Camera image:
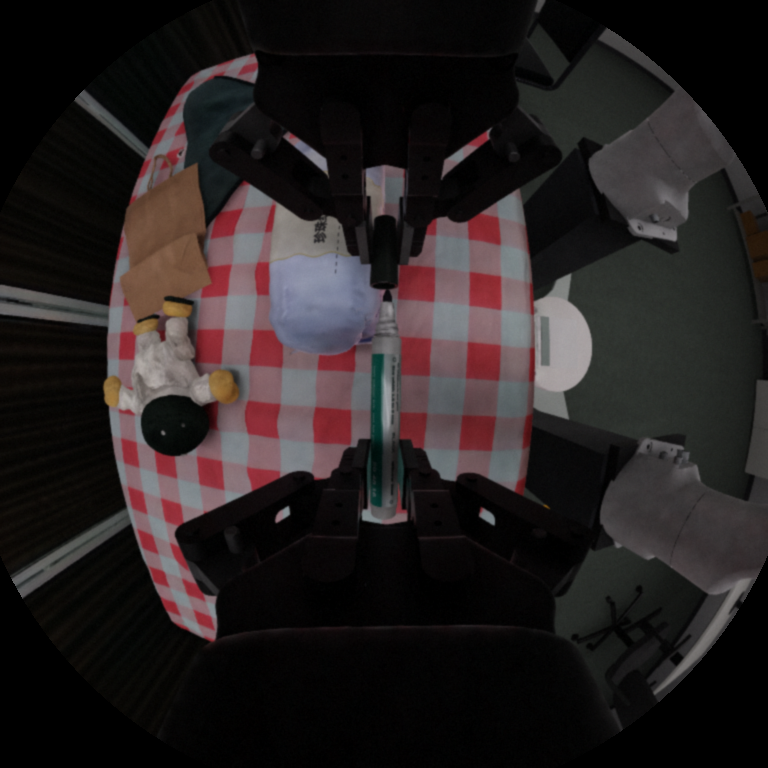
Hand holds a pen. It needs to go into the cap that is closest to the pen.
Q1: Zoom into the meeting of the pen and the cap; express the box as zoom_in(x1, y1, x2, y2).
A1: zoom_in(360, 250, 460, 350)
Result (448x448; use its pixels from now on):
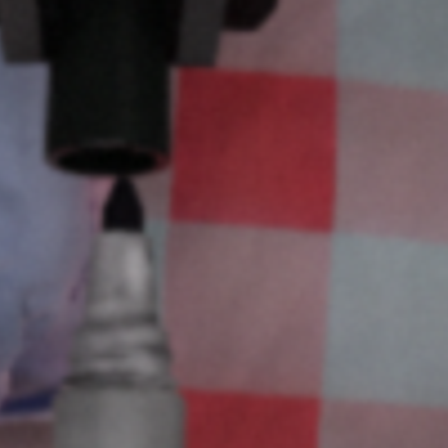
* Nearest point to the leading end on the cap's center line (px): (107, 192)
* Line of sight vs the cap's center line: 74 degrees
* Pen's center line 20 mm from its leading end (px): (120, 339)
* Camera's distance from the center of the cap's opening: 16.7 cm
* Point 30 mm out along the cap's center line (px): (104, 394)
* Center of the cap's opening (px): (107, 162)
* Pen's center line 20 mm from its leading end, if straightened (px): (121, 339)
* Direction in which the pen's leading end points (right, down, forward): [0.02, -1.00, -0.05]
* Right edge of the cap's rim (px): (158, 162)
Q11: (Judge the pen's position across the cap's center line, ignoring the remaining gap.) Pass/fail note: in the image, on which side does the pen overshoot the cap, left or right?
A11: Right
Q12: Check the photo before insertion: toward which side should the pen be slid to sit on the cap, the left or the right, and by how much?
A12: The left, 1.9 mm
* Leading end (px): (123, 177)
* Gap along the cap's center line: 4.0 mm
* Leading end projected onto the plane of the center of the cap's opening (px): (123, 146)
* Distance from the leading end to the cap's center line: 7.5 mm
